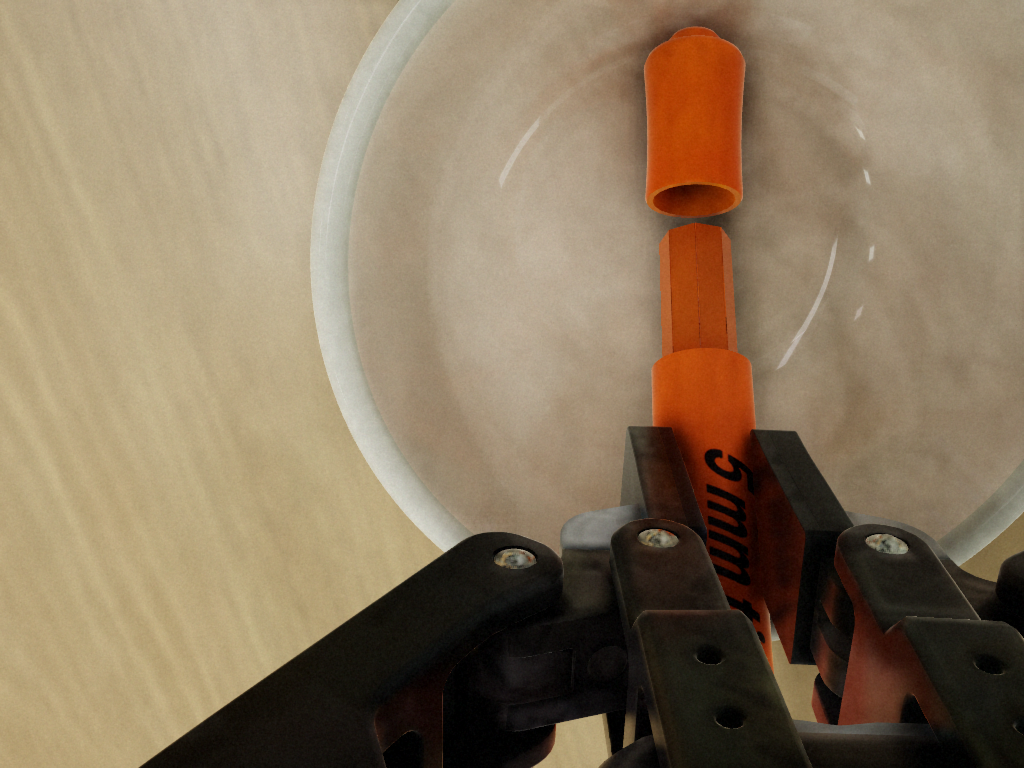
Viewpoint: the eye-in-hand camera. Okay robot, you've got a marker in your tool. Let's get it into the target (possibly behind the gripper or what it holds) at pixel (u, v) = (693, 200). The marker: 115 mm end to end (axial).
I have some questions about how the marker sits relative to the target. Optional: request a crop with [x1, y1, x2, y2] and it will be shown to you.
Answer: [480, 90, 890, 500]
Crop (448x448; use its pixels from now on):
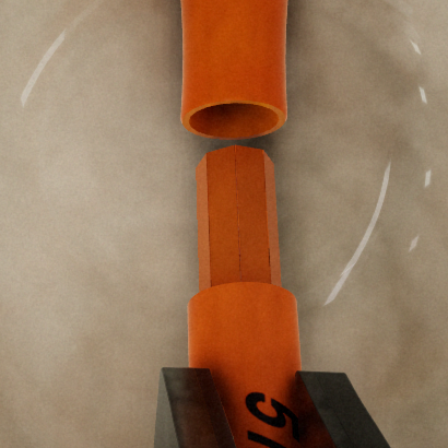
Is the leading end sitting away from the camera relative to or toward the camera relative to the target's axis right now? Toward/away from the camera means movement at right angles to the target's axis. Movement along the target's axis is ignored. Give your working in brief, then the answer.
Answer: Leading end at (234, 166), target at (233, 120)
Gap along the axis ≈ 4.4 mm
Pushed straight in, it lands at (234, 142)
Its miss has a component of 21.9 px away from the camera
Scale that way ≈ 2.19 px/mm
Offset = 21.9 / 2.19 = 10.0 mm
Final answer: Away
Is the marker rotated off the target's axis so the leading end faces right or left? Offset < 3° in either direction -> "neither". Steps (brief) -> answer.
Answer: Leading end at (234, 166)
30 mm back along its center line: (241, 321)
If it were straight, that would be at (233, 333)
The difference has a component of 7.9 px right
At about 6.08 px/mm, that's 7.9 / 6.08 = 1.3 mm
Its rear end leans asin(1.3 / 30) = 2° that way, so its leading end points left
Final answer: neither
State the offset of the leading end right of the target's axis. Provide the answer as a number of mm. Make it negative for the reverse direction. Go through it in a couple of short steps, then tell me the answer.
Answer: Leading end at (234, 166), target at (233, 120)
Gap along the axis ≈ 4.4 mm
Pushed straight in, it lands at (234, 142)
Its miss has a component of 1.1 px right
Scale that way ≈ 5.9 px/mm
Offset = 1.1 / 5.9 = 0.2 mm
Final answer: 0.2
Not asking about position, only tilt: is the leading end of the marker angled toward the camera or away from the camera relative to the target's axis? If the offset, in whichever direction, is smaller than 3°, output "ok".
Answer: Away
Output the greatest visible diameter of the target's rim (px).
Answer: 90
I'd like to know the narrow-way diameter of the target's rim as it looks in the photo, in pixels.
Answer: 34
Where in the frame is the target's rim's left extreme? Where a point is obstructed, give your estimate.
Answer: (188, 122)
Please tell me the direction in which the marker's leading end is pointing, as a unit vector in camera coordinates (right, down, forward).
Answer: [0.04, -0.91, 0.41]
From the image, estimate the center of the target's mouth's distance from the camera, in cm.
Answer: 18.8 cm
